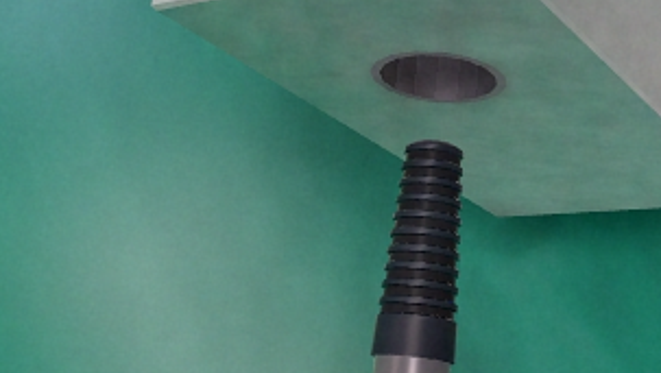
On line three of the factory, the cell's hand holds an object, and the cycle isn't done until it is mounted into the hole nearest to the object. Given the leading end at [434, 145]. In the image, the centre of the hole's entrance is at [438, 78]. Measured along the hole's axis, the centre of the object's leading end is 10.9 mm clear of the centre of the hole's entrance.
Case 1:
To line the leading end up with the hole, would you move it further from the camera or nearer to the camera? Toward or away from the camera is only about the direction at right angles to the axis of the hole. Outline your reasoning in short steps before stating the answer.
Leading end at [434, 145], hole at [438, 78]
Gap along the axis ≈ 10.9 mm
Pushed straight in, it lands at [442, 74]
Its miss has a component of 5.1 px nearer to the camera
Scale that way ≈ 2.56 px/mm
Offset = 5.1 / 2.56 = 2.0 mm
Final answer: Further
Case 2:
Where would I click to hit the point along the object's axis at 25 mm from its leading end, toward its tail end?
[417, 317]
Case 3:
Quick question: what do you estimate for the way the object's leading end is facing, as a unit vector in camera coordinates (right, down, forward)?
[0.11, -0.98, 0.14]
